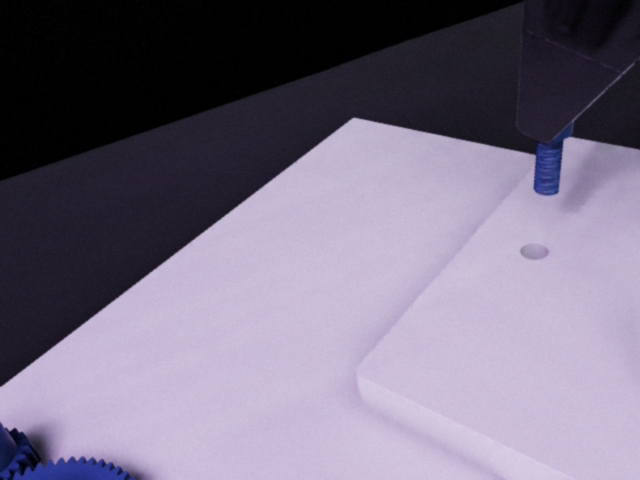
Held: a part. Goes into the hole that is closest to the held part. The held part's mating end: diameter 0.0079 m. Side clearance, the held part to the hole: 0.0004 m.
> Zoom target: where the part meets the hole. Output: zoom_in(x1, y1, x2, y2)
zoom_in(450, 90, 640, 280)
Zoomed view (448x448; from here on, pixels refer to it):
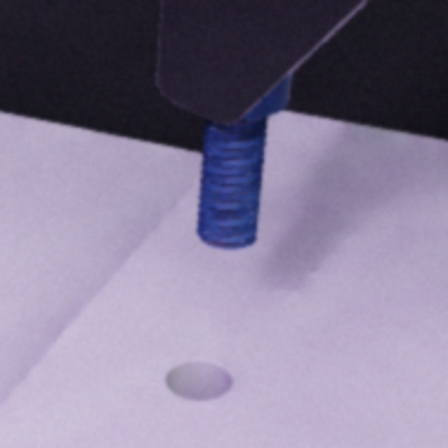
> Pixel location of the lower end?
x=225, y=236
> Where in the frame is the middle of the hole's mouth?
x=198, y=379
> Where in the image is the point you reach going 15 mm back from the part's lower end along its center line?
x=234, y=135
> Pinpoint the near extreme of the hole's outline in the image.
x=197, y=399
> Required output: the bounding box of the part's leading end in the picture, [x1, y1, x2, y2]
[195, 222, 256, 249]
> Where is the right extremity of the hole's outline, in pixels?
x=231, y=381
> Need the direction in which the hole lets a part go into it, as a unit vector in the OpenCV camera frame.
[0.16, 0.79, 0.59]
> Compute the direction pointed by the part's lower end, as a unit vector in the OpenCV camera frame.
[0.10, 0.84, 0.53]
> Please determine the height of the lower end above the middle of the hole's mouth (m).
0.0198 m
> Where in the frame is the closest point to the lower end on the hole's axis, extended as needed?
x=202, y=264
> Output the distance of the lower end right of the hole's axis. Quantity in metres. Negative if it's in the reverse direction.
0.0028
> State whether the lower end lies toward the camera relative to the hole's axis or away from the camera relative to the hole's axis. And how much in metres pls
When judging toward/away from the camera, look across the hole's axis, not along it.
Away, 0.0071 m
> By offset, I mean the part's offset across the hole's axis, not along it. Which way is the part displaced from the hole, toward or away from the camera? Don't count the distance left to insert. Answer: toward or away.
away
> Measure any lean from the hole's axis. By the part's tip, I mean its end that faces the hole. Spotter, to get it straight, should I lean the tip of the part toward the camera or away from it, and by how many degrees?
Away from the camera, 6°
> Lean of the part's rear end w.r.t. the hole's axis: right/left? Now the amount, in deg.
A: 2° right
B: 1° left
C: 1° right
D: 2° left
A
